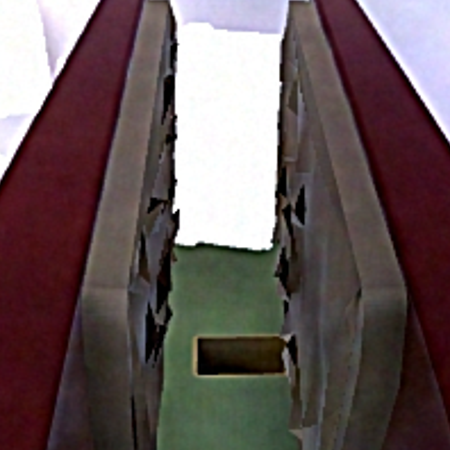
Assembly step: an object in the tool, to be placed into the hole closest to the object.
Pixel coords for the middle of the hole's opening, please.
(242, 355)
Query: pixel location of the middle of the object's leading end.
(226, 239)
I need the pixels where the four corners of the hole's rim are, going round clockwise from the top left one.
(197, 337), (286, 336), (290, 373), (196, 374)
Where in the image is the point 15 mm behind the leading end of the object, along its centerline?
(230, 91)
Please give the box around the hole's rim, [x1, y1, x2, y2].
[196, 336, 290, 374]
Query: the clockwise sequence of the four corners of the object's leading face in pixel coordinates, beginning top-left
(186, 222), (279, 234), (269, 258), (170, 243)
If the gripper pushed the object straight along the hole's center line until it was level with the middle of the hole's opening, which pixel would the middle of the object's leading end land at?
(221, 375)
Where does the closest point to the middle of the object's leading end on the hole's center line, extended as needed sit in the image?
(249, 220)
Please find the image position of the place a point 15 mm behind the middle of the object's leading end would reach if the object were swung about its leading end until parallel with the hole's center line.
(229, 104)
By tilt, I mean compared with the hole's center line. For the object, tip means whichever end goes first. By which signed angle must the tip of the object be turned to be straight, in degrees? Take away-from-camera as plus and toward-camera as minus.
+12°
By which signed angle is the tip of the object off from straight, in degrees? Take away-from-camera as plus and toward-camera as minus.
-12°
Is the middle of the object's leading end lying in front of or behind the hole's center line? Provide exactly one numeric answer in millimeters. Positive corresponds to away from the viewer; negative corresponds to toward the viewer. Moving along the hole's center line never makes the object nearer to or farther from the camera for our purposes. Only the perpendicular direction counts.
-3.2
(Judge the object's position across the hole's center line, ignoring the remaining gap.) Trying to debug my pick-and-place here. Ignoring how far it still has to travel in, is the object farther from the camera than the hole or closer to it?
Closer
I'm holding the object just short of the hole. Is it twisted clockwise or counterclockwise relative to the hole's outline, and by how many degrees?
Clockwise, 17 degrees.
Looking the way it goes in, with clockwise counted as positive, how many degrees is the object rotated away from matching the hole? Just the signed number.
+17
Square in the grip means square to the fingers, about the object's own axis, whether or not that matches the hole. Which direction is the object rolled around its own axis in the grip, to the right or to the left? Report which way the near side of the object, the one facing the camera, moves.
left
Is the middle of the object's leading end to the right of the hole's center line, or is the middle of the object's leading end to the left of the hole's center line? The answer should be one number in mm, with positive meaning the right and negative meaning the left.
-2.2
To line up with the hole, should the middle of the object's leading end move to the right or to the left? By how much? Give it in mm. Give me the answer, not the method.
2.2 mm right
